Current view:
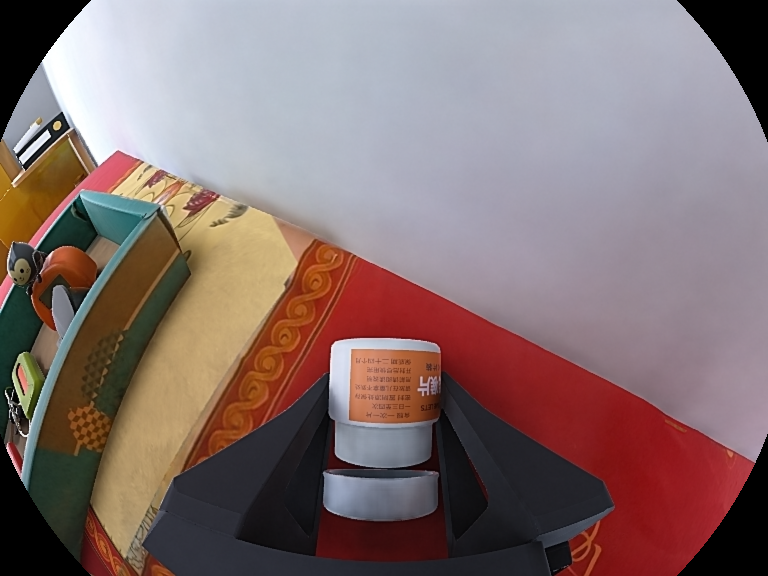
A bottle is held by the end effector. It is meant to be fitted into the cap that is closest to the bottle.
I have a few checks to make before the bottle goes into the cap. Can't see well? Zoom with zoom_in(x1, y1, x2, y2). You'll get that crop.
zoom_in(270, 336, 510, 576)
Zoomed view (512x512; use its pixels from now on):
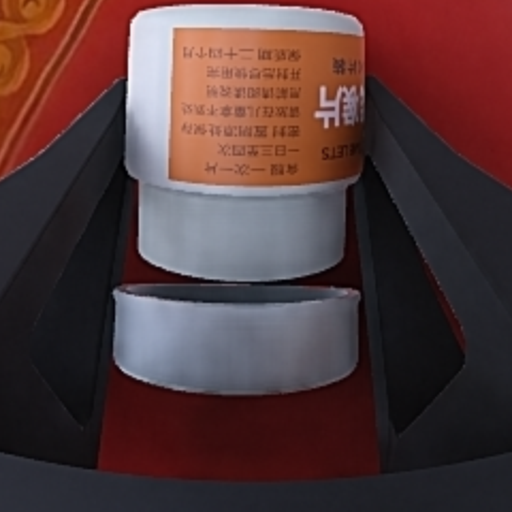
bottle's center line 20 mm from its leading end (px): (244, 141)
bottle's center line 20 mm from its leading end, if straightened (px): (242, 142)
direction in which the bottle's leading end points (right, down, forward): [-0.03, 0.95, -0.30]
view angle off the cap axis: 85°

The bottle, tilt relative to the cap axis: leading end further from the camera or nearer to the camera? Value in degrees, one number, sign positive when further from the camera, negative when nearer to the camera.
15

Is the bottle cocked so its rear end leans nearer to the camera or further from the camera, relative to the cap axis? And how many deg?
15° nearer
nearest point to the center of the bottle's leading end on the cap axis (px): (237, 249)
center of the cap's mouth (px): (237, 293)

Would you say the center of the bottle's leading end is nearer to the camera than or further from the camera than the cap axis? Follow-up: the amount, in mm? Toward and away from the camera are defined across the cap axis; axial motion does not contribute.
Can't tell exactly from this view: somewhere between 12.0 mm nearer and 6.0 mm further. A closer look or another angle would help.
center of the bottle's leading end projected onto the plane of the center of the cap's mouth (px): (240, 292)
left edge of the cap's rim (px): (127, 287)
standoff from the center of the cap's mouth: 8.0 mm
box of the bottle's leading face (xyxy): [139, 226, 343, 281]
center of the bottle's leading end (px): (241, 249)
